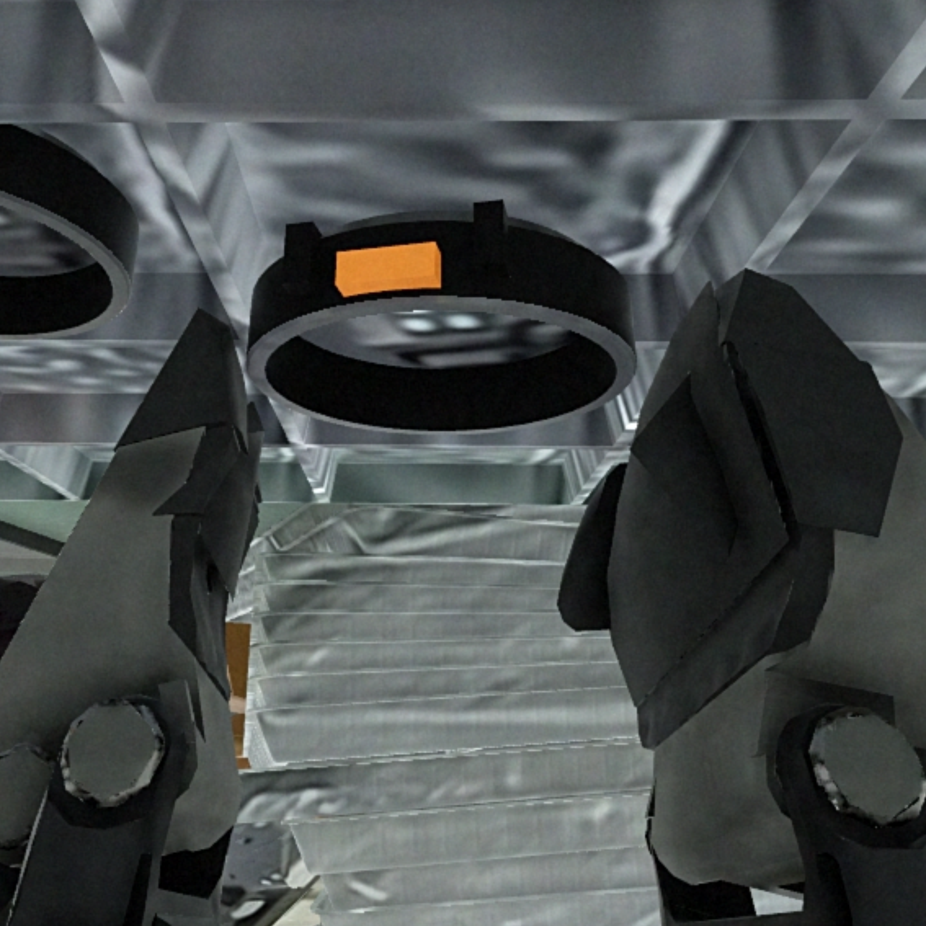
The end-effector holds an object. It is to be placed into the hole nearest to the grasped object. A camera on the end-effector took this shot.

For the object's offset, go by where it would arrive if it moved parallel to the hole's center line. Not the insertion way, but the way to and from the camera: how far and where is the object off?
3.4 mm too far from the camera

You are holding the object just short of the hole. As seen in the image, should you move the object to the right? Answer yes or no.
Yes

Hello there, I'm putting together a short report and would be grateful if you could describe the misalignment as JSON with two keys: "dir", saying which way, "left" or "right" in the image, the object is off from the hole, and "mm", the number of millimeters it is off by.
{"dir": "left", "mm": 5.8}
